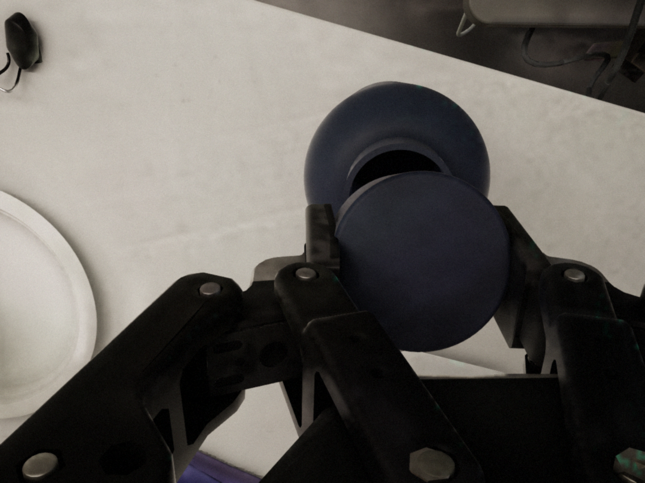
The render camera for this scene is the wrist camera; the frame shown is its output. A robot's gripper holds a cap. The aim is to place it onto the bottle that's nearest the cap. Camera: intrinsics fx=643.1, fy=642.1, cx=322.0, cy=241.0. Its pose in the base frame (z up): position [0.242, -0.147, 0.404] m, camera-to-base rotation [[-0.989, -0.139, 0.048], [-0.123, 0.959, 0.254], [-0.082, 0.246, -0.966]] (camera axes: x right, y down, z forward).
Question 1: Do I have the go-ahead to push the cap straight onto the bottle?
No. Tilt the cap's tail end 6.1° to the left and 9.6° toward the bottom of the picture, pivoting on its leading end. Move the cap 8.1 mm toward the top of the picture. Then push it straight on.
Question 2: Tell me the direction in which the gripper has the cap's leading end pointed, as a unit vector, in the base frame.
[0.08, 0.18, -0.98]
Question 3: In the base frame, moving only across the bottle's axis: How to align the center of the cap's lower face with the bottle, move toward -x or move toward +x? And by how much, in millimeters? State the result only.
+x, 1.2 mm
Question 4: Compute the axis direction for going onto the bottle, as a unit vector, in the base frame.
[0.00, 0.00, -1.00]
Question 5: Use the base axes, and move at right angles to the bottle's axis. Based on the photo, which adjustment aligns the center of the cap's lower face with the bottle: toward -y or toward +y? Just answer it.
-y
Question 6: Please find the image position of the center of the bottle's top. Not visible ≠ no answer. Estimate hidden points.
[399, 200]
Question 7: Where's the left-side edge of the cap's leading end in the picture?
[326, 250]
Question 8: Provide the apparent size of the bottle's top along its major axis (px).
116 px
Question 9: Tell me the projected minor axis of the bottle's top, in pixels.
111 px
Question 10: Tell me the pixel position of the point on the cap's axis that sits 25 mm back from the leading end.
[420, 261]
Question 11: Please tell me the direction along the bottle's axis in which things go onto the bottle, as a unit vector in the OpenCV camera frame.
[0.08, -0.25, 0.97]
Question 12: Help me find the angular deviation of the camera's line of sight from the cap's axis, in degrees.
10.3°
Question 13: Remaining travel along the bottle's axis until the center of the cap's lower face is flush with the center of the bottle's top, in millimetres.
Unclear from nearly end-on: about 17 to 39 mm. A side view would settle it.
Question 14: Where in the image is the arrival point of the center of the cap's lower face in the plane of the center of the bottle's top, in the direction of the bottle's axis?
[399, 225]
